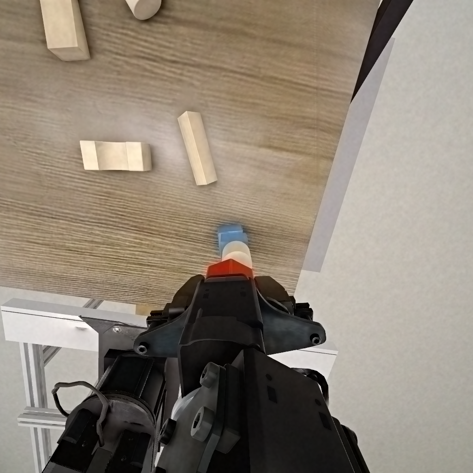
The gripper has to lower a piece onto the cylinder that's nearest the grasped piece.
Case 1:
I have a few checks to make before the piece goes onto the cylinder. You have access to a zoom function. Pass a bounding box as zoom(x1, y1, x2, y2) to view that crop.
zoom(180, 220, 280, 320)
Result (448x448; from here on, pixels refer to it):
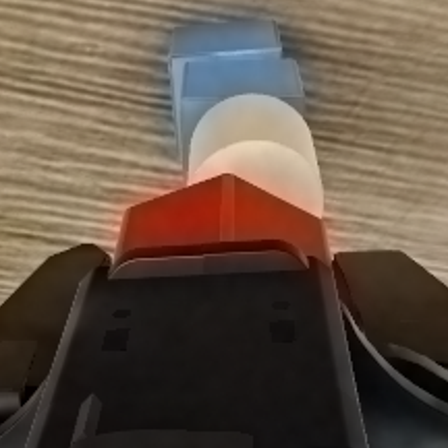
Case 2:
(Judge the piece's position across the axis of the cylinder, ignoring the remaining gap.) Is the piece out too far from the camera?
Yes
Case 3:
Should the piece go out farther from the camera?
No
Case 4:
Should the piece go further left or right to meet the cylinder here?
right
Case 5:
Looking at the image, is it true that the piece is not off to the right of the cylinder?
Yes
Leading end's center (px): (229, 264)
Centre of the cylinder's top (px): (255, 205)
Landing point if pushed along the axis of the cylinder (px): (229, 226)
